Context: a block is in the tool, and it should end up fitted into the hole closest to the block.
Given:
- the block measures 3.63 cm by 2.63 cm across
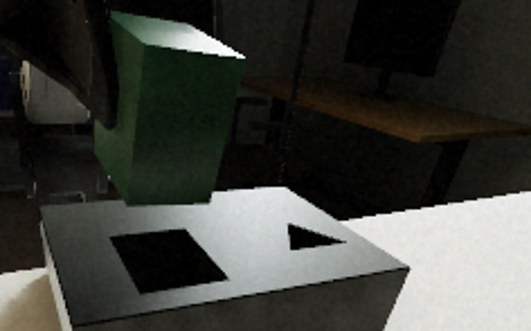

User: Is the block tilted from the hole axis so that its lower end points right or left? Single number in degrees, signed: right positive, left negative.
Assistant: -7
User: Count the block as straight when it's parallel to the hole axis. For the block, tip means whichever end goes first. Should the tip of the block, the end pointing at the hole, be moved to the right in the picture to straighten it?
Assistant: Yes
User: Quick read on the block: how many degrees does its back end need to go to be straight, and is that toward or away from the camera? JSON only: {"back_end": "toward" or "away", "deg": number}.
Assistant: {"back_end": "away", "deg": 6}
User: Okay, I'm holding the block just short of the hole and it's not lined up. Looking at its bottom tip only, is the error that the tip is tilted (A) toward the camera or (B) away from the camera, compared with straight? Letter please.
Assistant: B
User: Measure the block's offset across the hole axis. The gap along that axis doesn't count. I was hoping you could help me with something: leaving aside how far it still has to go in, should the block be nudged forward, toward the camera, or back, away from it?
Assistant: forward
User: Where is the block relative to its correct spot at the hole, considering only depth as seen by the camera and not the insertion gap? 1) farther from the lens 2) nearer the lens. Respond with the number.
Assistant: 1
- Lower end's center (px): (149, 176)
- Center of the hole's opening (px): (165, 256)
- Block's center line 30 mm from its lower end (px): (164, 70)
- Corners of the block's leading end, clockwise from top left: (93, 151), (166, 153), (209, 204), (127, 206)
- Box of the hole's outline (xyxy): [108, 228, 230, 294]
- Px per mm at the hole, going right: 2.9
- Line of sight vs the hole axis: 62 degrees
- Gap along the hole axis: 24.6 mm
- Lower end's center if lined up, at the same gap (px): (168, 185)
